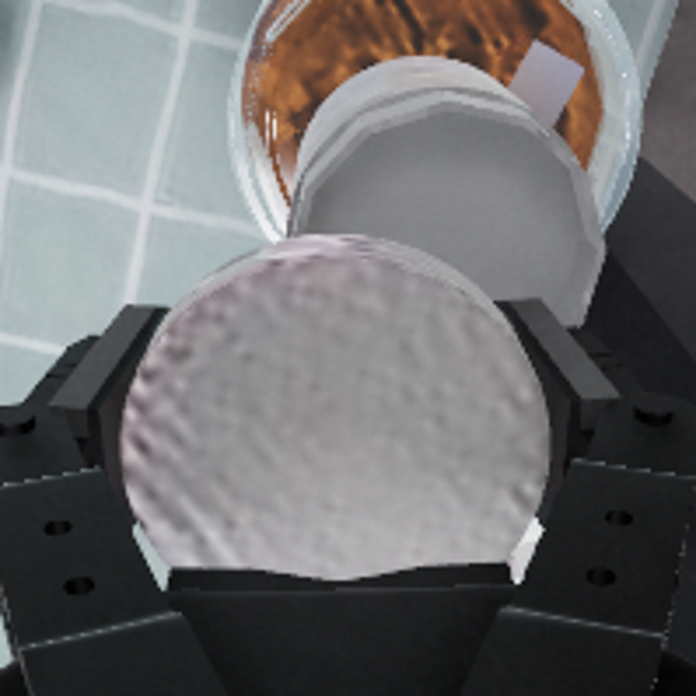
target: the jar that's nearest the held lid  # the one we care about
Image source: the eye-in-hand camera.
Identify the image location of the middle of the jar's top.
(449, 259)
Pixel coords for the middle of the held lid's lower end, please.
(334, 429)
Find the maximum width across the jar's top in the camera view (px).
319 px
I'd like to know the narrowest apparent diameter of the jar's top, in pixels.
291 px
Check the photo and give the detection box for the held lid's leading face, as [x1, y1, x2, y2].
[133, 234, 535, 595]
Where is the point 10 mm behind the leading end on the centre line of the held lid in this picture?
(335, 463)
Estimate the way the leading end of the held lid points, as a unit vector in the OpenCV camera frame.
[-0.01, -0.22, 0.97]
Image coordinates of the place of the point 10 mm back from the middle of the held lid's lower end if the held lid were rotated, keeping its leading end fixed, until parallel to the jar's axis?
(336, 469)
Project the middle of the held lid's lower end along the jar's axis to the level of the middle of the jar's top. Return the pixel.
(331, 351)
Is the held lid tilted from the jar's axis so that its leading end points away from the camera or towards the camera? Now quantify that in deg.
Away, 4.7°
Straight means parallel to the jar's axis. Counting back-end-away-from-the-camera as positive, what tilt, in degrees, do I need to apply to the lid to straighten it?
4.7 degrees
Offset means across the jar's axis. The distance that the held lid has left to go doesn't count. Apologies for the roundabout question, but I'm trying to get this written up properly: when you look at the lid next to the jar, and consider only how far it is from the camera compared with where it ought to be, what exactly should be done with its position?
Move it closer to the camera
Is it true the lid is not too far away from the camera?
No
